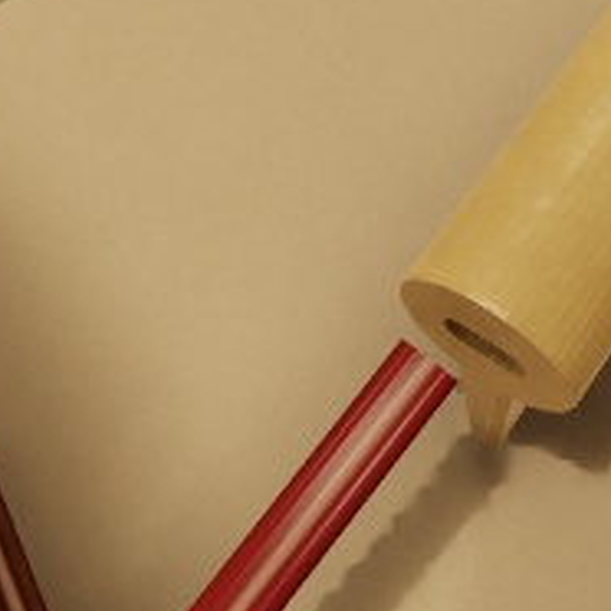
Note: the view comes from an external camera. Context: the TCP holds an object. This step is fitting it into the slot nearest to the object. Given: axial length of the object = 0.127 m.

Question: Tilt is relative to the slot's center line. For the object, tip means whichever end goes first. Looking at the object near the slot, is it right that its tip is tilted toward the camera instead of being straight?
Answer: Yes
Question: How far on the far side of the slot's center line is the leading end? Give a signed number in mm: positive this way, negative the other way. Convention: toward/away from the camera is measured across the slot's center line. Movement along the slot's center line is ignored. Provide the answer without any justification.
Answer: -2
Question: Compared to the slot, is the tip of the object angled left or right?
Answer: Right.
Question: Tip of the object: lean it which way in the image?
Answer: Left
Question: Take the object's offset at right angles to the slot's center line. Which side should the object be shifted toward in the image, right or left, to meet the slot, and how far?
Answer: Right, 3 mm
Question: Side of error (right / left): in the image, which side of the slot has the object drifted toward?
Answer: Left
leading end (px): (429, 360)
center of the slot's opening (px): (484, 347)
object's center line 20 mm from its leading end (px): (277, 555)
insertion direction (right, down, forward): [0.57, -0.74, 0.35]
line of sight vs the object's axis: 84.7°
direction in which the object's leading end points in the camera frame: [0.61, -0.77, 0.18]
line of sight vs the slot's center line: 72.9°
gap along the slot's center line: 4 mm
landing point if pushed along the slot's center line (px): (459, 320)
